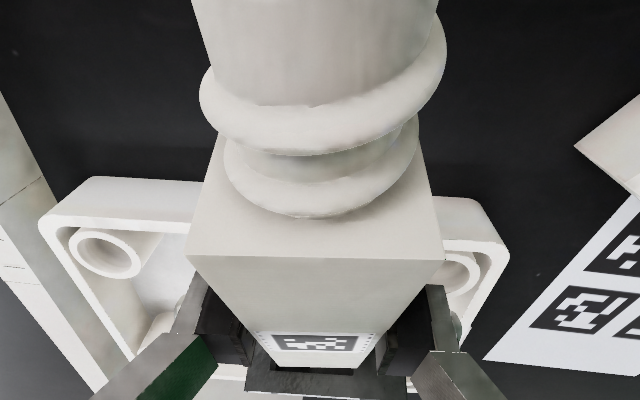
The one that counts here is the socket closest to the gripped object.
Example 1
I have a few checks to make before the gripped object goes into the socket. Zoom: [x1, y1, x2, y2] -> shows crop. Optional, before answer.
[190, 100, 490, 400]
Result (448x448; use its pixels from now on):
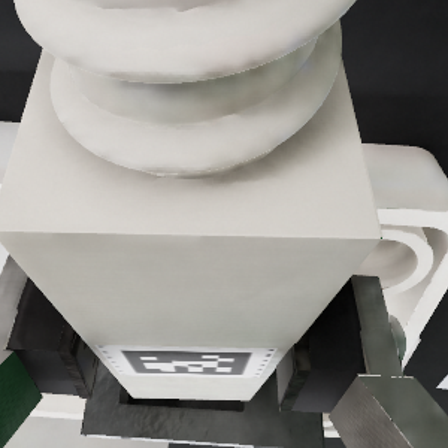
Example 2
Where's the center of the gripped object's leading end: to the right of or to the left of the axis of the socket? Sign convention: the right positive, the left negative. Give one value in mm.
+2.0
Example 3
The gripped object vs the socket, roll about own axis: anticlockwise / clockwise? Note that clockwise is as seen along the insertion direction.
anticlockwise
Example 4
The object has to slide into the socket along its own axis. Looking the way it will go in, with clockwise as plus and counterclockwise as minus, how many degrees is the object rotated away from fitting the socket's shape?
-2°
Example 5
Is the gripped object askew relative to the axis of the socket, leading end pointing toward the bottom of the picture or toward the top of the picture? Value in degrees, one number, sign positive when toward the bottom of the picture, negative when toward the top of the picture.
+3
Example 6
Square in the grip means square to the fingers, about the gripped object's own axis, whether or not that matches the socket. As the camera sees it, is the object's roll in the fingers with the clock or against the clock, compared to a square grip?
against the clock
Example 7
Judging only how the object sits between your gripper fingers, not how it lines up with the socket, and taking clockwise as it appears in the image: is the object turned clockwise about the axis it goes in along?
No
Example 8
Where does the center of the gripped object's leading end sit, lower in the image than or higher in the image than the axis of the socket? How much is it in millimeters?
higher, 0.2 mm
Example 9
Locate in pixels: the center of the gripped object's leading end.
(192, 336)
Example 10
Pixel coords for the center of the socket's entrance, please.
(185, 340)
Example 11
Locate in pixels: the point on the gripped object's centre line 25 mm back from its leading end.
(192, 311)
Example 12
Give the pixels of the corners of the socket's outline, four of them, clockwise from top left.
(134, 278), (244, 284), (244, 411), (118, 403)
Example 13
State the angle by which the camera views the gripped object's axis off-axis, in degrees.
13 deg
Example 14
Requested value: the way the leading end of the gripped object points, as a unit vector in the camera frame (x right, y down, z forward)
[0.00, 0.57, 0.82]
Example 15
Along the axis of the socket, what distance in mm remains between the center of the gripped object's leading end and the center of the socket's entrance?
Can't tell exactly when looking along the axis: roughly 0 to 11 mm. A side view would help.
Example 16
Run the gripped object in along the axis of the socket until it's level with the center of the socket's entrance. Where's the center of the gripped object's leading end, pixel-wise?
(192, 339)
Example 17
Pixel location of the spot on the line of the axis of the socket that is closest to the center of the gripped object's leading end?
(185, 337)
